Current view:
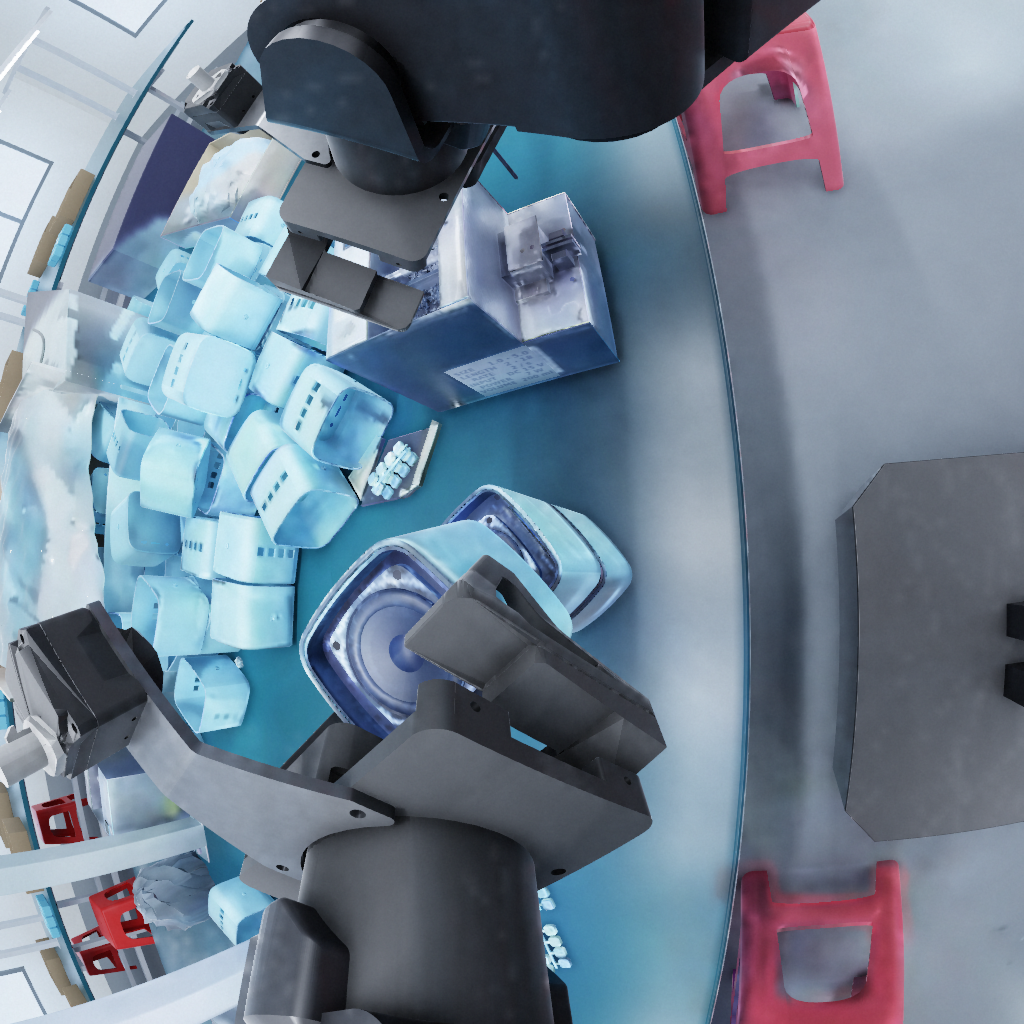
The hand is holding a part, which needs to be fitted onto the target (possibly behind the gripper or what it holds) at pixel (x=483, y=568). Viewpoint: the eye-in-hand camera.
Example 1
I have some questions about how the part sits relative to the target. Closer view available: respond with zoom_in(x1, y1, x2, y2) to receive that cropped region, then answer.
zoom_in(310, 400, 710, 800)
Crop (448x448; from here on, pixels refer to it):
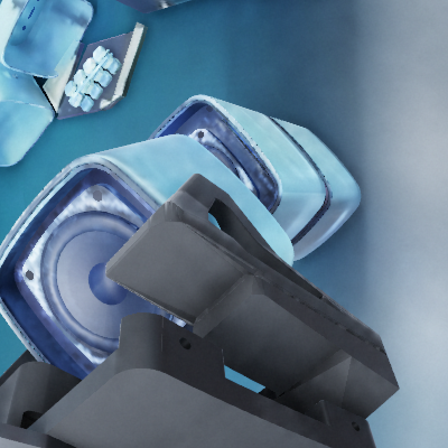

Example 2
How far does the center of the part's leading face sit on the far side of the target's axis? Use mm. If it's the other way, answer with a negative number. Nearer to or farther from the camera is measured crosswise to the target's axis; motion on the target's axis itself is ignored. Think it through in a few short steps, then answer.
Leading end at [182, 247], target at [194, 188]
Gap along the axis ≈ 44.2 mm
Pushed straight on, it lands at [233, 240]
Its miss has a component of 36.6 px towards the camera
Scale that way ≈ 1.88 px/mm
Offset = 36.6 / 1.88 = 19.5 mm
Answer: -19.5

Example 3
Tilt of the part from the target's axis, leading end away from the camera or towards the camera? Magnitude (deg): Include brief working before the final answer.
Leading end at [182, 247]
50 mm back along its center line: [123, 289]
If it were straight, that would be at [101, 256]
The difference has a component of 17.4 px towards the camera
At about 2.43 px/mm, that's 17.4 / 2.43 = 7.2 mm
Its back end leans asin(7.2 / 50) = 8° that way, so its leading end points away from the camera
Answer: Away, 8°

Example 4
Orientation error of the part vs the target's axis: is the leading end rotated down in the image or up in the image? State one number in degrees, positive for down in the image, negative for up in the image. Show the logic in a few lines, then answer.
Leading end at [182, 247]
50 mm back along its center line: [123, 289]
If it were straight, that would be at [101, 256]
The difference has a component of 32.5 px down in the image
At about 3.09 px/mm, that's 32.5 / 3.09 = 10.5 mm
Its back end leans asin(10.5 / 50) = 12° that way, so its leading end points up in the image
Answer: -12

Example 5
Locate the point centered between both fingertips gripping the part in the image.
[138, 259]

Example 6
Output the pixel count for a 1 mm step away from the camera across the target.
1.8

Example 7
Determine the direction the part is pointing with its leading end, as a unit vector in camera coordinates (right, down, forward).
[0.31, -0.08, 0.95]

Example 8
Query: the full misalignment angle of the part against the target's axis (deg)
15°
